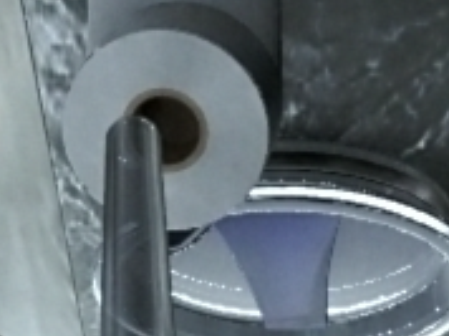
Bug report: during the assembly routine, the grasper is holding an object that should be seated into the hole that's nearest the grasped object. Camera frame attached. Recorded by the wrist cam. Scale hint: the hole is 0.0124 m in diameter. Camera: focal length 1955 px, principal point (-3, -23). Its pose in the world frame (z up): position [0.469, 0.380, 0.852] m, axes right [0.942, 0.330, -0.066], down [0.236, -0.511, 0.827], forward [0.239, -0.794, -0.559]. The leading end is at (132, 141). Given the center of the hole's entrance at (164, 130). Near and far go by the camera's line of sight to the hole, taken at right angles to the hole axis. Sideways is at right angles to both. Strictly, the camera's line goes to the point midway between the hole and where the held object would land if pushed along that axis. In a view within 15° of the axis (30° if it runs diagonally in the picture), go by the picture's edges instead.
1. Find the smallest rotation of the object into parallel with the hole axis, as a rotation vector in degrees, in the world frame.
[6, -6, 8]

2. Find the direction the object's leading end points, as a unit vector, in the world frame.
[0.25, -0.67, -0.70]

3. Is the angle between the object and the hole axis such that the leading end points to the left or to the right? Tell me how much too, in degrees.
8 degrees left

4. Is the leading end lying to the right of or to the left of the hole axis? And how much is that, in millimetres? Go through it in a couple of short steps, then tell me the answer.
Leading end at (132, 141), hole at (164, 130)
Gap along the axis ≈ 6.9 mm
Pushed straight in, it lands at (140, 129)
Its miss has a component of 21.2 px to the left
Scale that way ≈ 5.88 px/mm
Offset = 21.2 / 5.88 = 3.6 mm
So: 3.6 mm left

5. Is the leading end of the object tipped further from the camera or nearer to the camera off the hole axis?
Further

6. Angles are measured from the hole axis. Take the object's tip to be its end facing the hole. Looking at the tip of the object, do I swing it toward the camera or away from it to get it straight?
Toward

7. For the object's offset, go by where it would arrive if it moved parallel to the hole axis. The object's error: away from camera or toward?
Away from the camera.

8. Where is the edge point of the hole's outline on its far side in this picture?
(146, 159)

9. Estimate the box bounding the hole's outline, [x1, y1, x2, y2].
[128, 95, 200, 165]

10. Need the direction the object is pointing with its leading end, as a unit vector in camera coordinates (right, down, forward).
[0.06, -0.18, 0.98]

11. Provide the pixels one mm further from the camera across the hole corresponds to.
5.5

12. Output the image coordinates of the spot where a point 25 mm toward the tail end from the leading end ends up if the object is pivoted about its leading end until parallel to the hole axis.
(102, 190)
